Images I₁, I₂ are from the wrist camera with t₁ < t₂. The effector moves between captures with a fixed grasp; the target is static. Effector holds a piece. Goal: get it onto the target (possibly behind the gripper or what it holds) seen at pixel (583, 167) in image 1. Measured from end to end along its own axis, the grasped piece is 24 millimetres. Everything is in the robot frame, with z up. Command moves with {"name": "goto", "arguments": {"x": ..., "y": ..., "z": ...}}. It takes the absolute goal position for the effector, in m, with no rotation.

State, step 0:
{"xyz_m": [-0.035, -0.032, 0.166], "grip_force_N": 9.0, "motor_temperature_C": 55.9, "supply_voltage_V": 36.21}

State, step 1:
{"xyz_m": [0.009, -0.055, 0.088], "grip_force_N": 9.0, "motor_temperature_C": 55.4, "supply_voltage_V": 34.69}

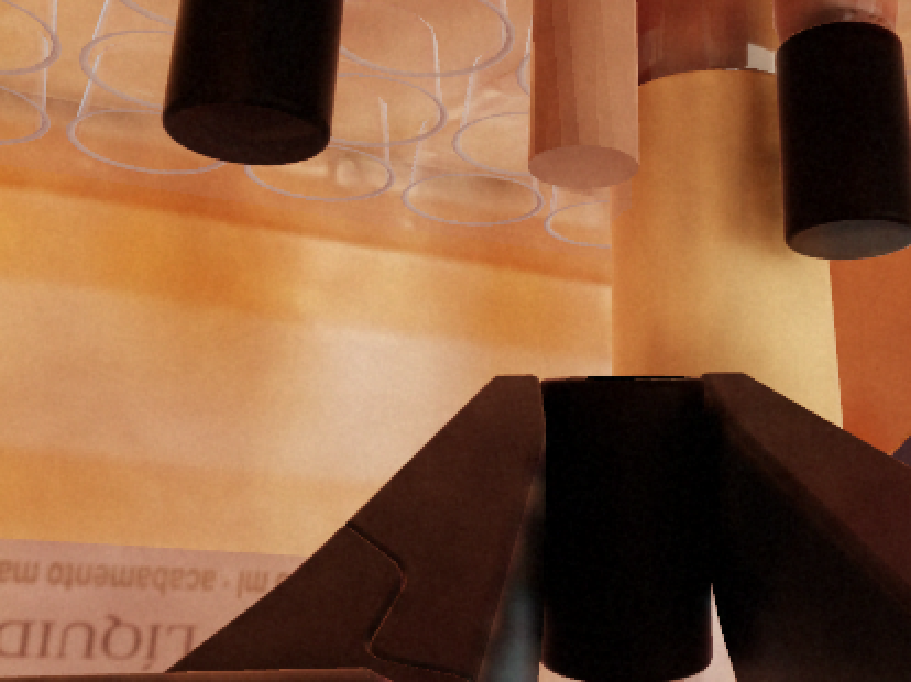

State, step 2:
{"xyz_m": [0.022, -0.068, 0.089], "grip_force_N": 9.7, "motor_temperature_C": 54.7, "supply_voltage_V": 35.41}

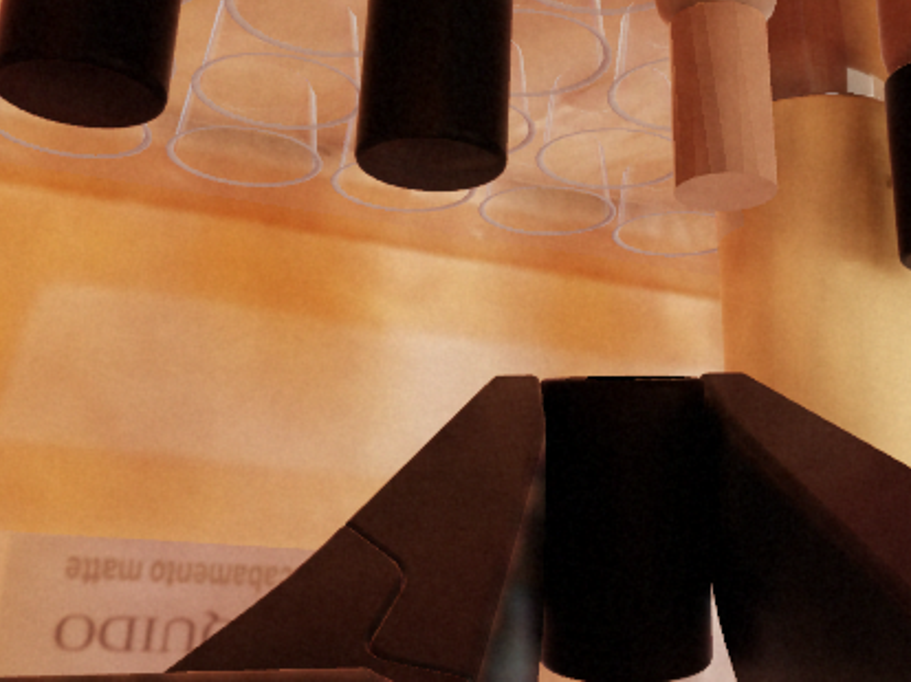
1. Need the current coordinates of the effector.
[0.022, -0.068, 0.089]

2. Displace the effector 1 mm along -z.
{"name": "goto", "arguments": {"x": 0.022, "y": -0.068, "z": 0.088}}
